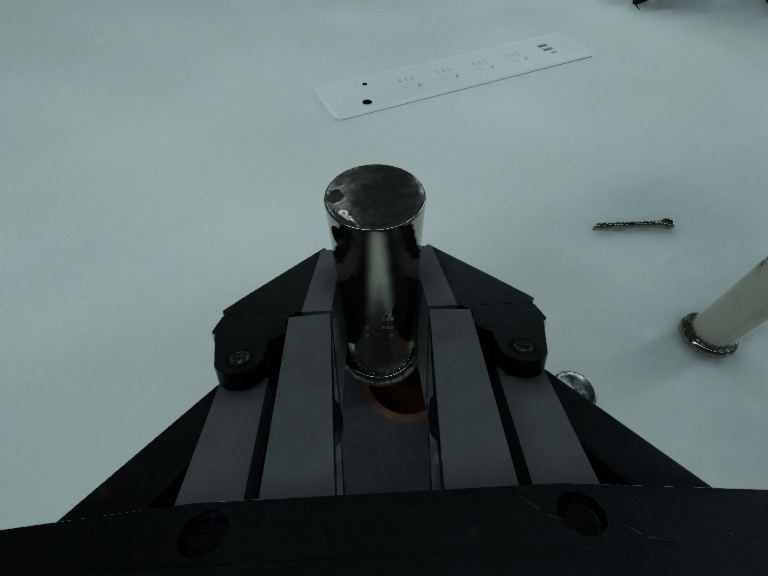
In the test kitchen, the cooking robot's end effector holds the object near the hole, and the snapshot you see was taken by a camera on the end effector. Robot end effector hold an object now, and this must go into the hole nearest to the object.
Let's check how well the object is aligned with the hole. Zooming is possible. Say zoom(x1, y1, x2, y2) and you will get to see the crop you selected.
zoom(190, 170, 500, 480)
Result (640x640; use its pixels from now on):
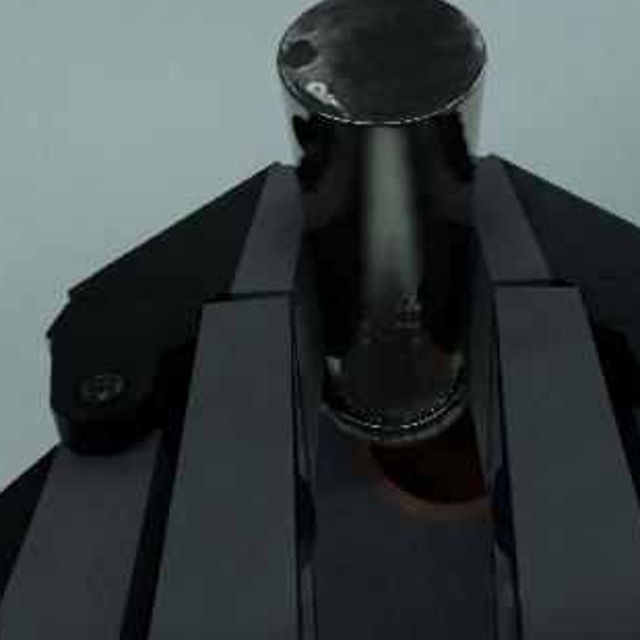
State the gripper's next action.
Move the object 9 mm right and 2 mm toward the camera. Then slide it straight in.
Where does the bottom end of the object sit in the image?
x=393, y=372
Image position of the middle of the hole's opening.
x=446, y=425
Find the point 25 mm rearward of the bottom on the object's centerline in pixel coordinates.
x=390, y=285
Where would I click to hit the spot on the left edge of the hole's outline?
x=367, y=422
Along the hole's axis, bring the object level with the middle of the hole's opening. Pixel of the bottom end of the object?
x=394, y=412
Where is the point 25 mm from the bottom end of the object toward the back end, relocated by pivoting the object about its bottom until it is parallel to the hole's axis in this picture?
x=391, y=284
